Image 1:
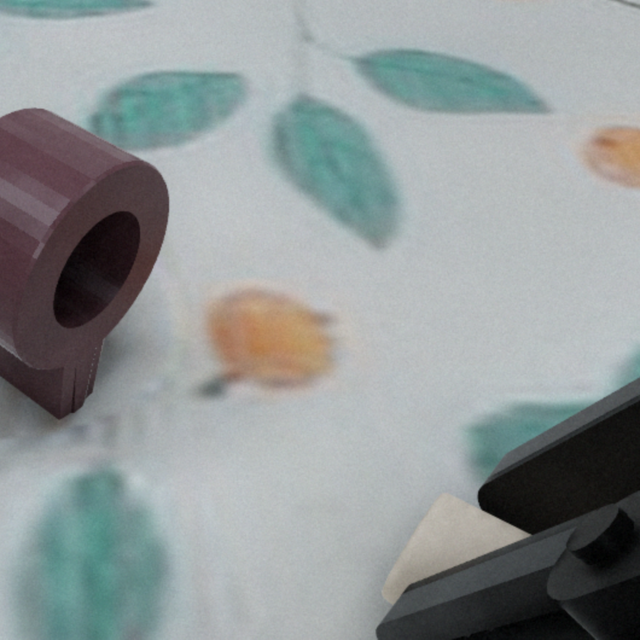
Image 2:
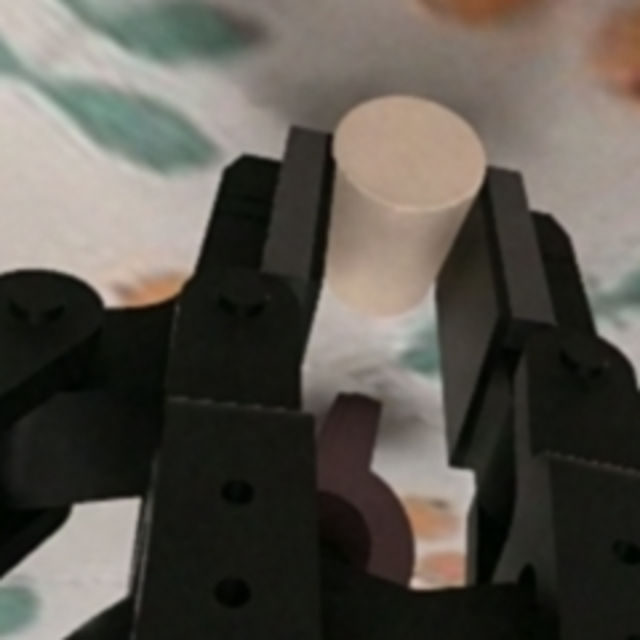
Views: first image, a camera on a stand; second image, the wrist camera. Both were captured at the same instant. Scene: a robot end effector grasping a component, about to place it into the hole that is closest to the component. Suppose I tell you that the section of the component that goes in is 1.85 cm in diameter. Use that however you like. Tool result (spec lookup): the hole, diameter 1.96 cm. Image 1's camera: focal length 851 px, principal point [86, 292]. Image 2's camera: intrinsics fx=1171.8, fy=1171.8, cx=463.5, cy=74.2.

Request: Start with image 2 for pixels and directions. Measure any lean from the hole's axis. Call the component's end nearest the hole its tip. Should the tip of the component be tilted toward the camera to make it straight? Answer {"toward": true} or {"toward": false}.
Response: {"toward": true}
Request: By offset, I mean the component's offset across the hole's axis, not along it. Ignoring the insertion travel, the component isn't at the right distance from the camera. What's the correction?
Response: Bring it closer to the camera.
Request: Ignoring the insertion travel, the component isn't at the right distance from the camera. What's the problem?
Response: It's too far from the camera.
